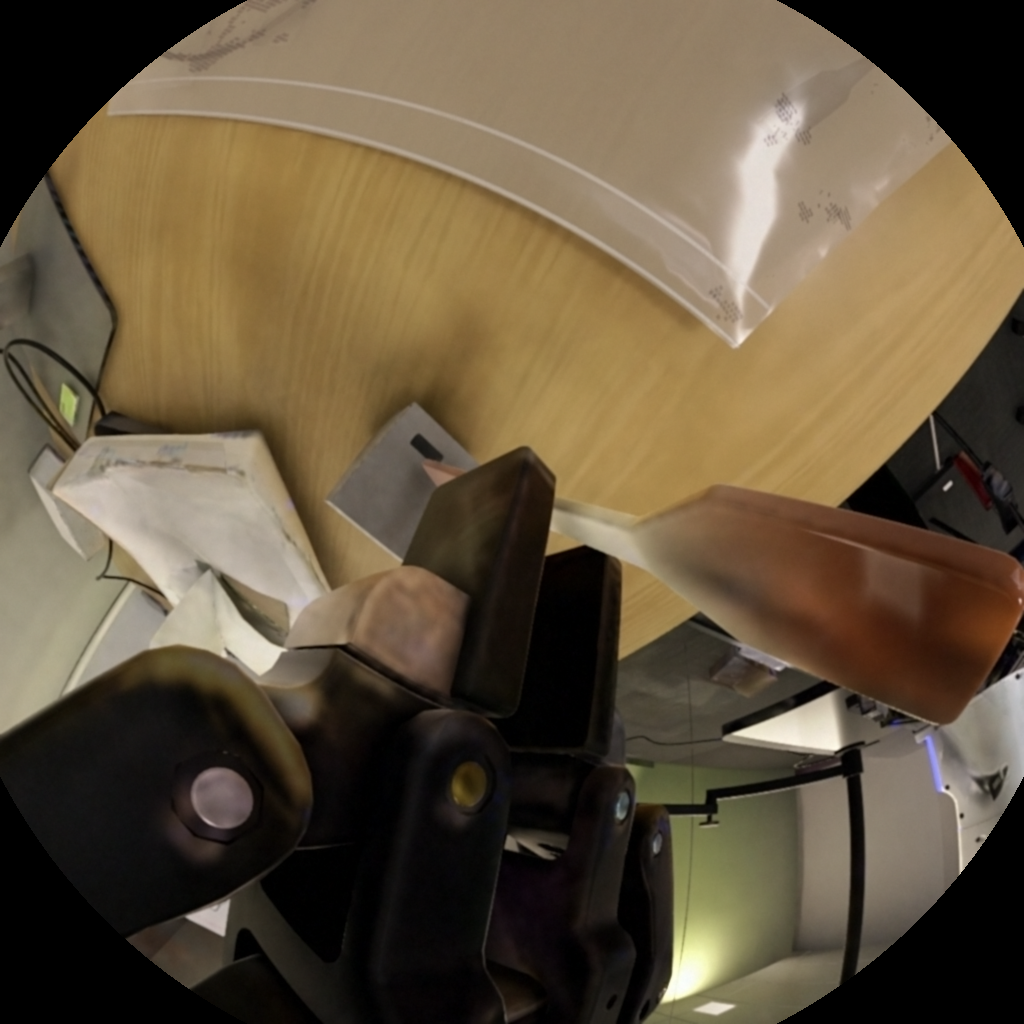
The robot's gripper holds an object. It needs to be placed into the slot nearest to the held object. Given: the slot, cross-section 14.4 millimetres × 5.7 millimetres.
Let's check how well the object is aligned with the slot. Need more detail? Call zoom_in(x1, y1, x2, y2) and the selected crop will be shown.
zoom_in(350, 410, 500, 560)
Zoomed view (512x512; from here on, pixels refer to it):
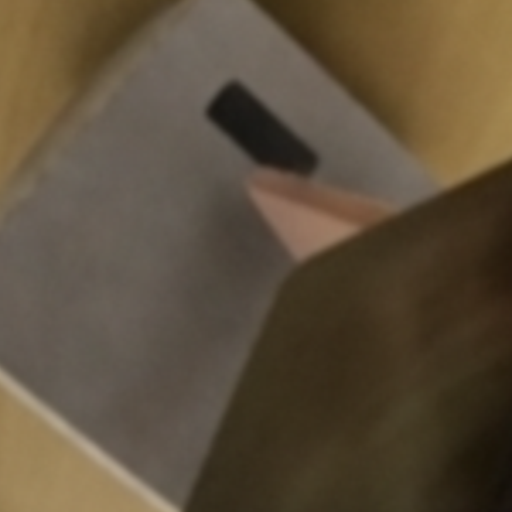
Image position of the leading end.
(280, 216)
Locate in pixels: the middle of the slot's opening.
(263, 136)
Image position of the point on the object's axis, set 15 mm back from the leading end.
(321, 229)
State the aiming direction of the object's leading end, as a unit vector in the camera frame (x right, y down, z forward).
[-0.45, -0.18, 0.88]
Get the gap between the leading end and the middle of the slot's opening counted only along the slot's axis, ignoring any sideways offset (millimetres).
8.1 mm
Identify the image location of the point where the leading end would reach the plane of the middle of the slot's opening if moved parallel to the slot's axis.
(256, 219)
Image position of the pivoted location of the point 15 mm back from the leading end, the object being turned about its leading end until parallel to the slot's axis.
(332, 208)
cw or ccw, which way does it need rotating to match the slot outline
ccw
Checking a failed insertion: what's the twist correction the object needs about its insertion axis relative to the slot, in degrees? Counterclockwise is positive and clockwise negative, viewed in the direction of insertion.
11°
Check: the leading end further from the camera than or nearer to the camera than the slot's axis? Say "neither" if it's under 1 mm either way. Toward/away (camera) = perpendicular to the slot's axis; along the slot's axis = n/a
Nearer
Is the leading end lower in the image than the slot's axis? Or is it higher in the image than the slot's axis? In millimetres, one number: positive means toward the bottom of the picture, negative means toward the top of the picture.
8.9
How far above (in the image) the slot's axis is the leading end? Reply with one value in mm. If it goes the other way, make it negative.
-8.9
